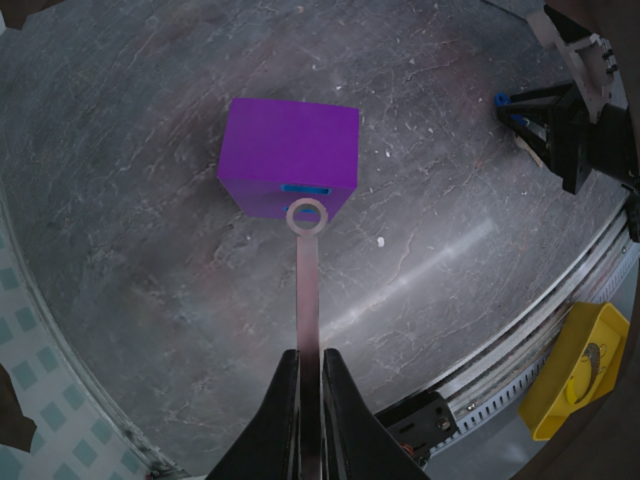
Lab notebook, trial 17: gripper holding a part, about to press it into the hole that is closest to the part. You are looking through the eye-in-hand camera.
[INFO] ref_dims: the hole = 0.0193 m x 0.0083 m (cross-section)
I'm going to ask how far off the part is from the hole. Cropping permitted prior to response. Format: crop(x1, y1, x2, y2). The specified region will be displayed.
crop(170, 80, 400, 310)
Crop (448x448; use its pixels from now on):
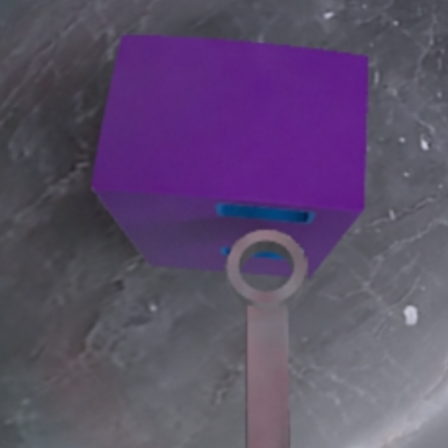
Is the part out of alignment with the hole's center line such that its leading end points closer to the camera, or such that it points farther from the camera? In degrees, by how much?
farther, 11°
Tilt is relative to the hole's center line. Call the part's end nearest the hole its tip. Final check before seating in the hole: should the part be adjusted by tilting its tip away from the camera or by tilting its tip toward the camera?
It should be adjusted by tilting its tip 11° toward the camera.
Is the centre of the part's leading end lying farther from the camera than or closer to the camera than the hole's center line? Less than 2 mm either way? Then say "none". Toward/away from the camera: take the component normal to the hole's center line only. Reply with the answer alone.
closer
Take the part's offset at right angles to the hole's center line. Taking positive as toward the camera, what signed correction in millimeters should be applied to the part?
-3.1 mm
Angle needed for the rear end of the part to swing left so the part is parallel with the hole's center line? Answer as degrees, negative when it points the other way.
5
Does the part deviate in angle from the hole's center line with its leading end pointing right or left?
left
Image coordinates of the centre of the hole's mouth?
(265, 213)
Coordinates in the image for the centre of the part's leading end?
(266, 233)
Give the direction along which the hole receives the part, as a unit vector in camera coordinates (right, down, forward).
[0.07, -0.99, 0.12]
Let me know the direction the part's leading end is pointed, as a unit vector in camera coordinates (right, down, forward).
[-0.02, -0.95, 0.30]
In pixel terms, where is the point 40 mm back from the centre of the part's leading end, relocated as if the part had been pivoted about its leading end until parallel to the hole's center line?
(251, 424)
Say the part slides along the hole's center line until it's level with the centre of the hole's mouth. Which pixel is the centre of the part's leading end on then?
(268, 209)
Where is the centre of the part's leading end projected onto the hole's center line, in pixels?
(263, 237)
